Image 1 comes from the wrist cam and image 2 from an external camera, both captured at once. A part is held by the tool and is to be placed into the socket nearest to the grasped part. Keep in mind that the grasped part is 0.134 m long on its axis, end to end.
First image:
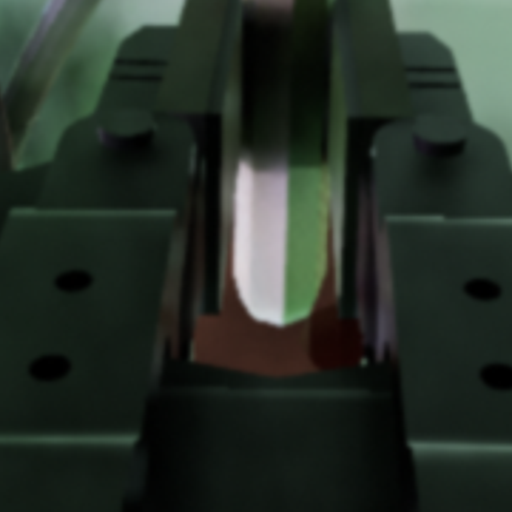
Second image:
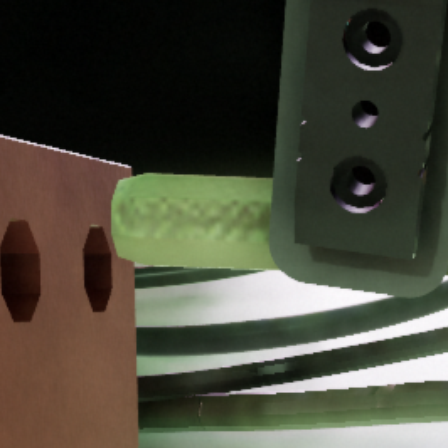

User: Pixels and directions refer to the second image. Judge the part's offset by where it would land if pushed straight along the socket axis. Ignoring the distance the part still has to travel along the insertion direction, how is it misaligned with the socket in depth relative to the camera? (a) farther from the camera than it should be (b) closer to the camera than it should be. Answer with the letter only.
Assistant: a

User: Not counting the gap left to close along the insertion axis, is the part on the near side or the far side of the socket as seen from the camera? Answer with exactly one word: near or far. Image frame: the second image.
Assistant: far

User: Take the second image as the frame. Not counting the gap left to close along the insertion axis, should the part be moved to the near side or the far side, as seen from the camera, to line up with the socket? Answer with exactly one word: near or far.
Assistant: near

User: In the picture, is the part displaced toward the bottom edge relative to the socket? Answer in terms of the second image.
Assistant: No

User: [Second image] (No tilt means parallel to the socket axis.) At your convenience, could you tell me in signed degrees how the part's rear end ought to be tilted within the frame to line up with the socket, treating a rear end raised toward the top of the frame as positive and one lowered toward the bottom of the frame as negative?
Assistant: +2°

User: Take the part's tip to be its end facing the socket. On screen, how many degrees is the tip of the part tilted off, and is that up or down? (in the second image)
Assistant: 2°, up
